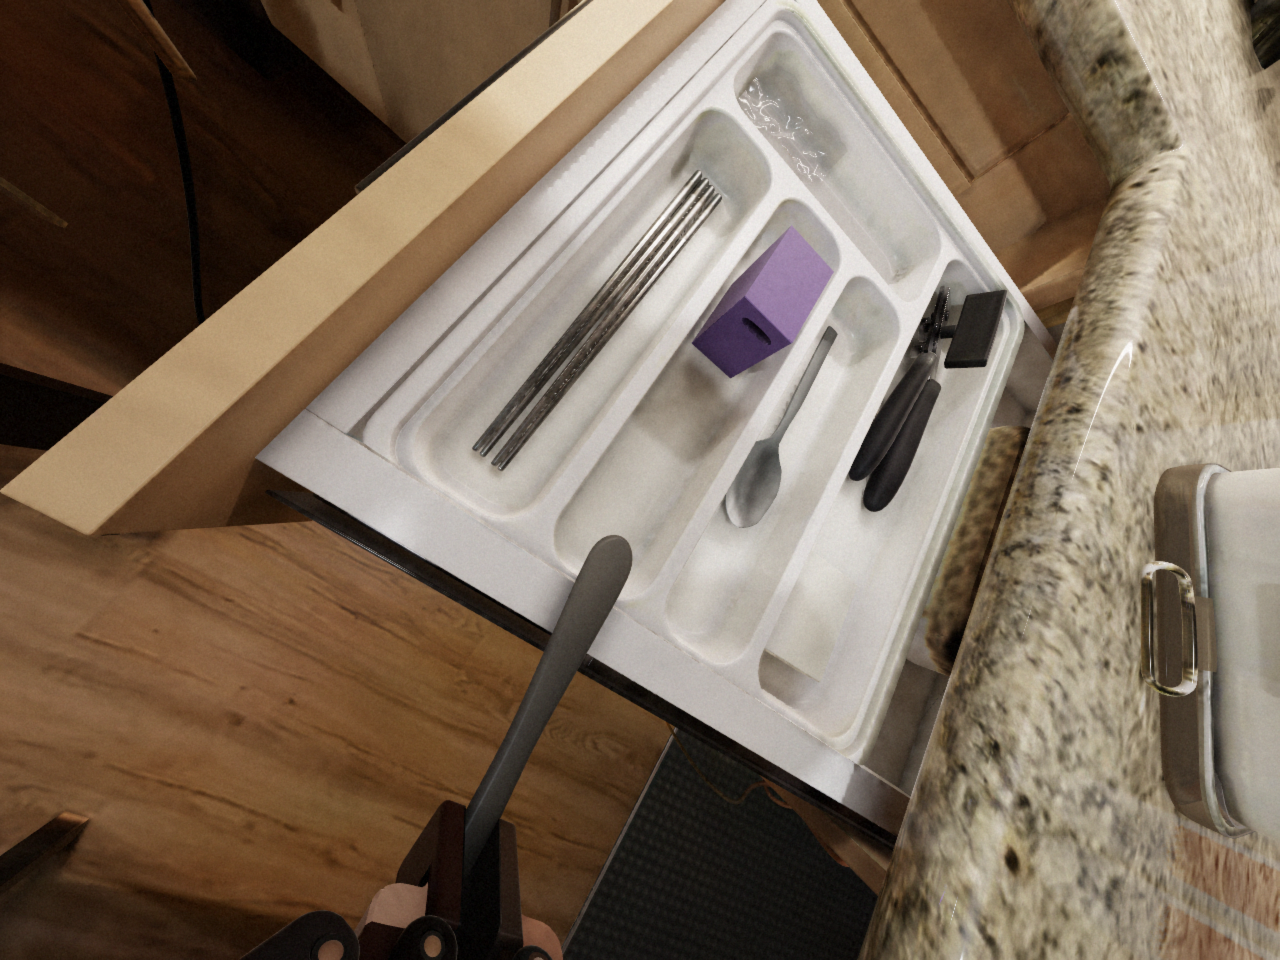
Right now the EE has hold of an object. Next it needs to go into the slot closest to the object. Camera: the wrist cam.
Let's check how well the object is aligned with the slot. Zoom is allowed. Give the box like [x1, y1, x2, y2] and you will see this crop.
[320, 190, 950, 820]
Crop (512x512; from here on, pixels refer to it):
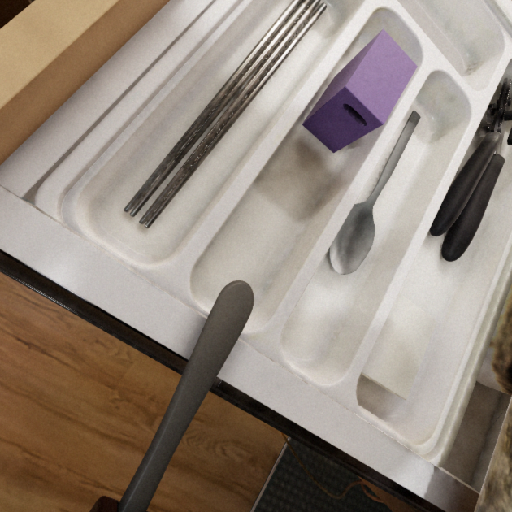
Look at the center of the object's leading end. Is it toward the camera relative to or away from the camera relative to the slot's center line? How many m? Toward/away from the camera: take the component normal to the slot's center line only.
toward, 0.004 m
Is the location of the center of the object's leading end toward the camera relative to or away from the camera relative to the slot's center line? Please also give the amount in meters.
toward, 0.004 m
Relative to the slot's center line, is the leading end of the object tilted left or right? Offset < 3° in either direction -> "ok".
left
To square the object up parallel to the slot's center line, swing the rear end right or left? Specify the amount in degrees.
left, 5°
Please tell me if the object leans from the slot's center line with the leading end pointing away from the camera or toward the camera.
away
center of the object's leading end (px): (246, 282)
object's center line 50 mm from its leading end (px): (197, 376)
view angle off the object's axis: 72°
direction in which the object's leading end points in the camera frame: [0.42, -0.78, 0.46]
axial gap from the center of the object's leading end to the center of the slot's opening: 0.131 m
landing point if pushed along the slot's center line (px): (354, 110)
